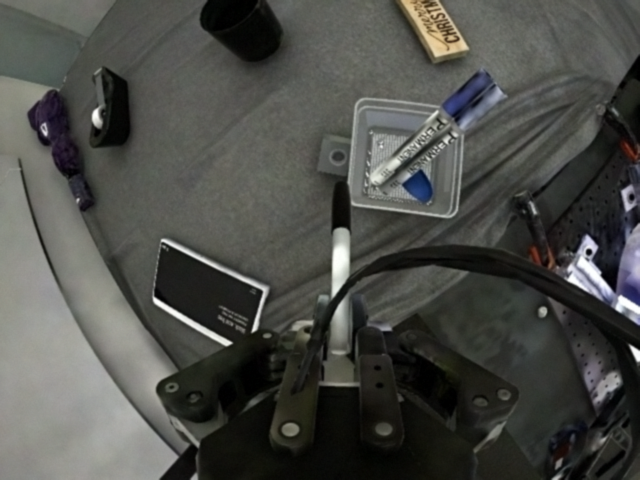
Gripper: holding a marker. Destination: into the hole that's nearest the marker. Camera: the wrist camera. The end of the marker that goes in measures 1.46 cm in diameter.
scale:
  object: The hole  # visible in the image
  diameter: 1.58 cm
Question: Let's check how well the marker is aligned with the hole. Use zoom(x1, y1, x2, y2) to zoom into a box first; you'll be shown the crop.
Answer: zoom(280, 110, 380, 210)
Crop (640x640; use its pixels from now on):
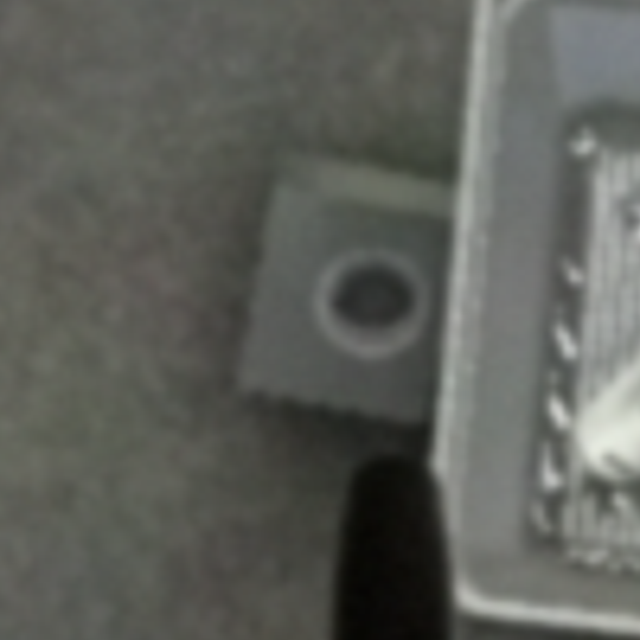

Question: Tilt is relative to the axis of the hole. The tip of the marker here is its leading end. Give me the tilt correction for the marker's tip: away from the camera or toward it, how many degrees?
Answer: Away from the camera, 18°

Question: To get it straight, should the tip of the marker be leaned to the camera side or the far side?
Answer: Lean it 18° to the far side.

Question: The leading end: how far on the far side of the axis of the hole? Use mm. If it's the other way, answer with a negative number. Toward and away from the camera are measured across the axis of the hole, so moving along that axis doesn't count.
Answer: 2.3
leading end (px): (394, 487)
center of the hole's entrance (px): (372, 303)
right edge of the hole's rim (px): (419, 303)
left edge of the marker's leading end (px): (343, 487)
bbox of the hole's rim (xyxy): [326, 258, 419, 347]
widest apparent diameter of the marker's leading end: 101 px
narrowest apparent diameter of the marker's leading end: 77 px
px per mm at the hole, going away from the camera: 5.6
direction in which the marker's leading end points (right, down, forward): [0.06, -0.77, 0.64]

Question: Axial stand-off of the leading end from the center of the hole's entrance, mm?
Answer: Unclear at this size: about 71 to 103 mm. A closer look would settle it.
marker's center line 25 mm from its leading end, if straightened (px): (395, 565)
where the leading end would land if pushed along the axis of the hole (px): (389, 316)
